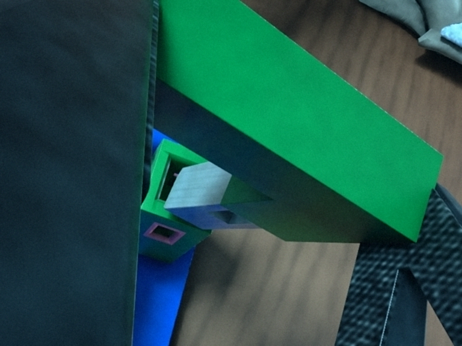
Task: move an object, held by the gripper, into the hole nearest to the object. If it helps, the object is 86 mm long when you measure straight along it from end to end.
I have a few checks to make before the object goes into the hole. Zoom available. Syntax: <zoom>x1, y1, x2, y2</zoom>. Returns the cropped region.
<zoom>60, 40, 270, 250</zoom>
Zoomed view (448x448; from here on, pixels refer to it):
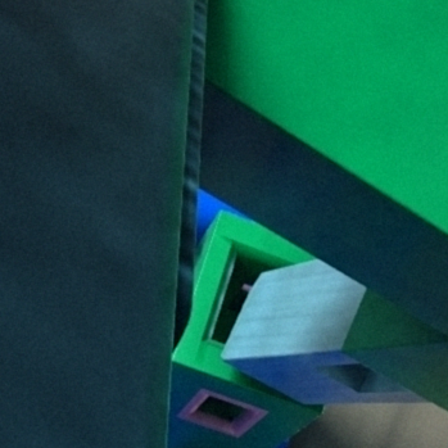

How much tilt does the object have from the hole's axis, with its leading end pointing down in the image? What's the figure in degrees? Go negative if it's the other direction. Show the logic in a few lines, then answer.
Leading end at [266, 340]
30 mm back along its center line: [369, 327]
If it were straight, that would be at [335, 268]
The difference has a component of 51.6 px down in the image
At about 7.64 px/mm, that's 51.6 / 7.64 = 6.8 mm
Its tail end leans asin(6.8 / 30) = 13° that way, so its leading end points up in the image
Final answer: -13

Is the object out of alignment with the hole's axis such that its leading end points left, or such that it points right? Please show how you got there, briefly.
Leading end at [266, 340]
30 mm back along its center line: [369, 327]
If it were straight, that would be at [335, 268]
The difference has a component of 37.1 px right
At about 7.72 px/mm, that's 37.1 / 7.72 = 4.8 mm
Its tail end leans asin(4.8 / 30) = 9° that way, so its leading end points left
Final answer: left

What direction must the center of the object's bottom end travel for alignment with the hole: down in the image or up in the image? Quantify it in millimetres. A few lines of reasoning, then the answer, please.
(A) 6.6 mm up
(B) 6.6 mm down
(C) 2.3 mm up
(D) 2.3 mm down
Leading end at [266, 340], hole at [271, 309]
Gap along the axis ≈ 4.7 mm
Pushed straight in, it lands at [257, 349]
Its miss has a component of 41.8 px down in the image
Scale that way ≈ 6.31 px/mm
Offset = 41.8 / 6.31 = 6.6 mm
Final answer: A

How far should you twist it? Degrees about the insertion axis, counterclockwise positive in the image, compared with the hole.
+5

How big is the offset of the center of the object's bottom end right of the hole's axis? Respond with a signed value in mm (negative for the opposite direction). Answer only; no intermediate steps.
-2.0

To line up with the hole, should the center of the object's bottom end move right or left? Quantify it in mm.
right, 2.0 mm
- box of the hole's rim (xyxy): [205, 243, 333, 376]
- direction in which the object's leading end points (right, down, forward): [-0.49, 0.10, 0.86]
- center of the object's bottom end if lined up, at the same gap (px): [280, 299]
